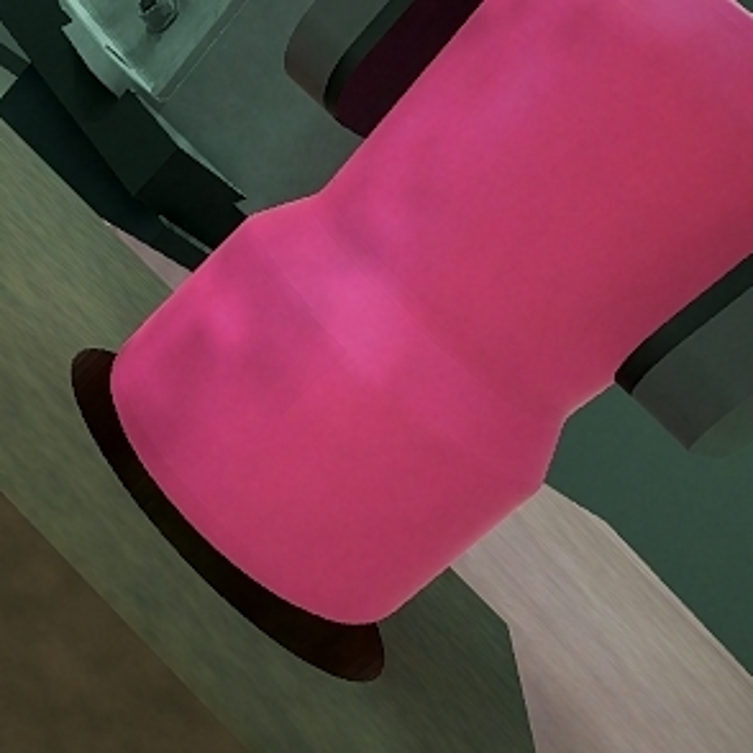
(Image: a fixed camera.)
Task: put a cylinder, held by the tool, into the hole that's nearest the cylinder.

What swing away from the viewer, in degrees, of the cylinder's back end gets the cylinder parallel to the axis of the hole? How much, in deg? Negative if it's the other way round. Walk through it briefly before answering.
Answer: If it were straight, the cylinder would be seen about 75° from end-on
It's seen about 70° from end-on
Its back end leans 75 - 70 = 5° toward the viewer, so its leading end points away from the viewer
=> +5
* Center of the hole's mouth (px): (229, 502)
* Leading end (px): (241, 485)
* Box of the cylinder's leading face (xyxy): [101, 358, 377, 633]
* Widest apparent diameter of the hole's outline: 440 px
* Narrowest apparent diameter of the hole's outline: 124 px
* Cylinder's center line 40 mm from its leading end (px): (623, 131)
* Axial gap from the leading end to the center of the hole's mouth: 1.7 mm
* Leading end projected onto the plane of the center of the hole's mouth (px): (227, 498)
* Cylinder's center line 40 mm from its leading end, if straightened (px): (633, 144)
